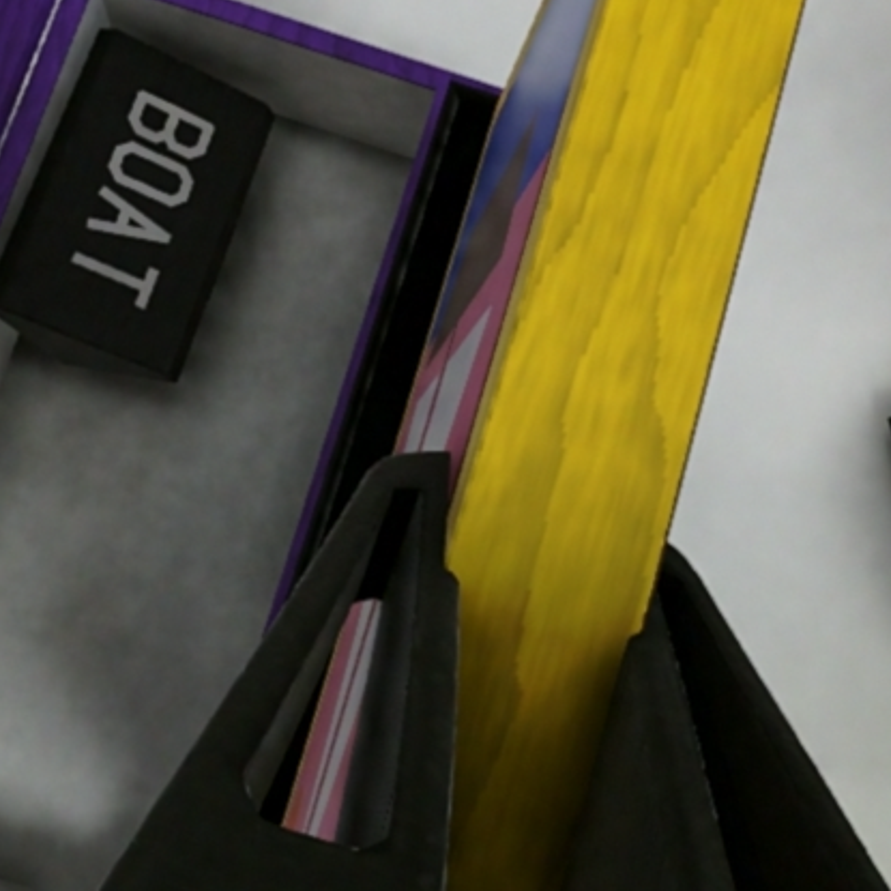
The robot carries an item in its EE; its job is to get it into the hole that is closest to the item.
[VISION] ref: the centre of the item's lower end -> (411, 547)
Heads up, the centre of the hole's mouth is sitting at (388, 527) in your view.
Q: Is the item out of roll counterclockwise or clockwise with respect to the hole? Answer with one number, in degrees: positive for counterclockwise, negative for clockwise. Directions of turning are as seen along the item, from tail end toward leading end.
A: 1
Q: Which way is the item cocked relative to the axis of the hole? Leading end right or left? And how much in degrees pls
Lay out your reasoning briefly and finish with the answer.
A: Leading end at (411, 547)
50 mm back along its center line: (443, 544)
If it were straight, that would be at (446, 528)
The difference has a component of 3.5 px left
At about 7.11 px/mm, that's 3.5 / 7.11 = 0.5 mm
Its tail end leans asin(0.5 / 50) = 1° that way, so its leading end points right
So: Right, 1°
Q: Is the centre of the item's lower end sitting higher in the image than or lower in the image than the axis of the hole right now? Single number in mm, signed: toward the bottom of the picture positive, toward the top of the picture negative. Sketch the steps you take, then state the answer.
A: Leading end at (411, 547), hole at (388, 527)
Gap along the axis ≈ 12.5 mm
Pushed straight in, it lands at (405, 550)
Its miss has a component of 22.9 px toward the bottom of the picture
Scale that way ≈ 5.32 px/mm
Offset = 22.9 / 5.32 = 4.3 mm
So: 4.3
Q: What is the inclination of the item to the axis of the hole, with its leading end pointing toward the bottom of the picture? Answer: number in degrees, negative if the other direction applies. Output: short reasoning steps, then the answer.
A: Leading end at (411, 547)
50 mm back along its center line: (443, 544)
If it were straight, that would be at (446, 528)
The difference has a component of 15.9 px toward the bottom of the picture
At about 7.21 px/mm, that's 15.9 / 7.21 = 2.2 mm
Its tail end leans asin(2.2 / 50) = 3° that way, so its leading end points toward the top of the picture
So: -3
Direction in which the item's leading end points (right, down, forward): [-0.10, 0.14, 0.98]
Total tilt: 3°
